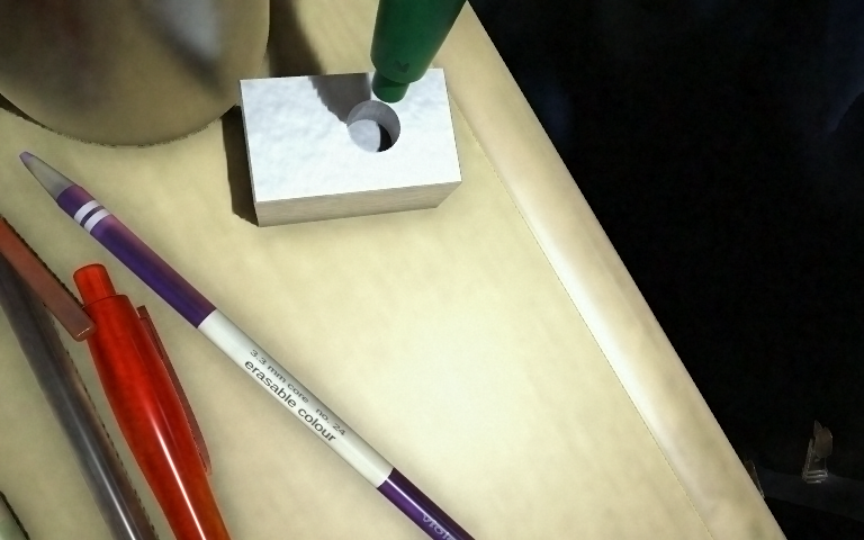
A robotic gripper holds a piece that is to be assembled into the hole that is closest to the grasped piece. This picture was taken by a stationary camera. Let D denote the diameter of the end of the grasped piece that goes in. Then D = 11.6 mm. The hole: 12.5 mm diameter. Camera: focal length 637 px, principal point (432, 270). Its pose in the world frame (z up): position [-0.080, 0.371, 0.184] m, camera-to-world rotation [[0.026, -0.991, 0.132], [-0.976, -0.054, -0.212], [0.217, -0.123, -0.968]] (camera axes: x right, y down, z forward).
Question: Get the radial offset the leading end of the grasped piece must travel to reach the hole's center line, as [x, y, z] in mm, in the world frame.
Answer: [0.4, 0.0, 0.0]
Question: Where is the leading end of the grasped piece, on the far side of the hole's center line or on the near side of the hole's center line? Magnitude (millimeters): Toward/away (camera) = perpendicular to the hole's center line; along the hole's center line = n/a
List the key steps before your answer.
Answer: Bottom at (387, 91), hole at (373, 126)
Gap along the axis ≈ 21.1 mm
Pushed straight in, it lands at (373, 127)
Its miss has a component of 1.5 px to the near side
Scale that way ≈ 4.1 px/mm
Offset = 1.5 / 4.1 = 0.4 mm
Answer: 0.4 mm to the near side
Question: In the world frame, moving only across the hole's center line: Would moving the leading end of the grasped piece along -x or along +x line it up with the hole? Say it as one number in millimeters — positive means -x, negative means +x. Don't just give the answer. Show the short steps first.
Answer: Move right ≈ -0.1 mm, along [-0.30, -0.95, 0.00]
Move to the far side ≈ 0.4 mm, along [0.95, -0.30, 0.00]
x: -0.1 × -0.3 + 0.4 × 0.95 = 0.4 mm
Answer: -0.4
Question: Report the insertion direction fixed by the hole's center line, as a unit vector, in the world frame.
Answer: [0.00, 0.00, -1.00]
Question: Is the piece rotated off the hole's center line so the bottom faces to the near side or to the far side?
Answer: Near side
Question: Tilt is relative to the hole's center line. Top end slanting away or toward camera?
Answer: away
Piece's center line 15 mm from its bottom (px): (406, 38)
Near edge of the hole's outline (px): (364, 150)
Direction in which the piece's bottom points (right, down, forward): [-0.29, 0.39, 0.87]
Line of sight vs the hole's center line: 21°
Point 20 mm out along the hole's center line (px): (386, 92)
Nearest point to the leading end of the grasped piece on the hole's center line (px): (387, 90)
